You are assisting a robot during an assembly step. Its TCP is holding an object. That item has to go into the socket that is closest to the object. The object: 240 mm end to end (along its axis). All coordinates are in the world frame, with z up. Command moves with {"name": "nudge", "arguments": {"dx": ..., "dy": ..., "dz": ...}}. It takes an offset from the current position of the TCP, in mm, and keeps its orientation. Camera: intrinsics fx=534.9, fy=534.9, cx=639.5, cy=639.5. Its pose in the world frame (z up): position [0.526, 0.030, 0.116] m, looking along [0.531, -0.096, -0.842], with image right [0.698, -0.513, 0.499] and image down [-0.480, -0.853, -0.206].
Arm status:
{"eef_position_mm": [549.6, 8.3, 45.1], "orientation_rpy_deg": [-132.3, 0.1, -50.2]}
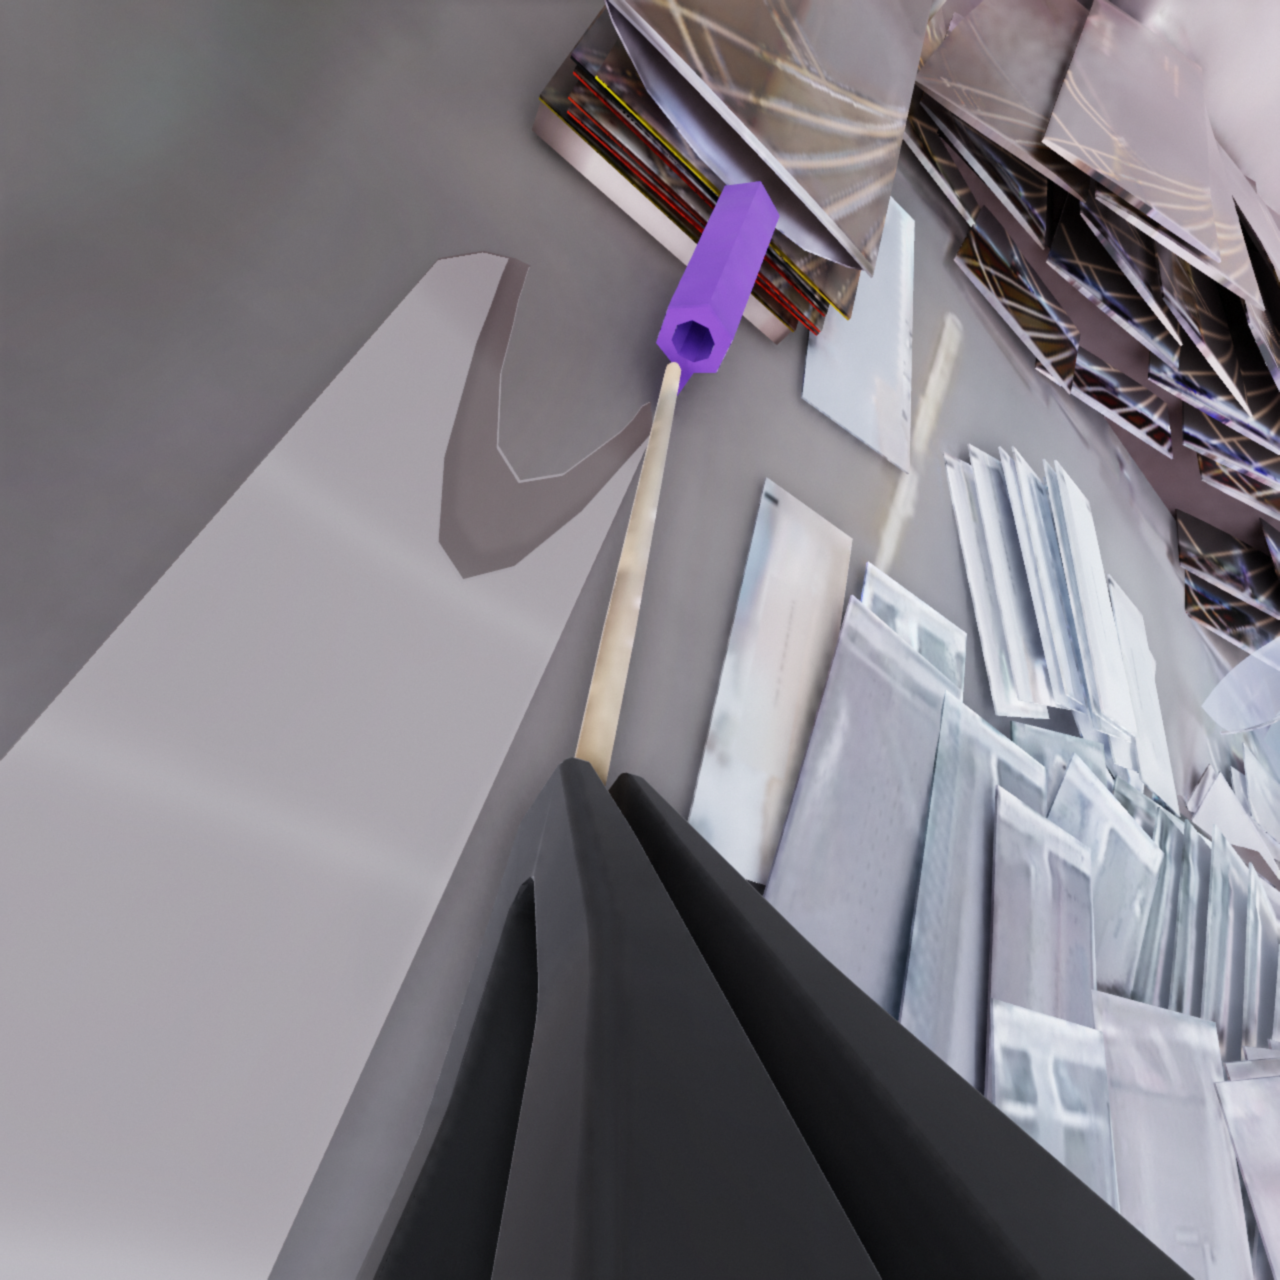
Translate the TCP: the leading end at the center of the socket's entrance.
{"name": "nudge", "arguments": {"dx": 2.4, "dy": 1.3, "dz": 5.0}}
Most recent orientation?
[-132.3, 0.1, -50.2]
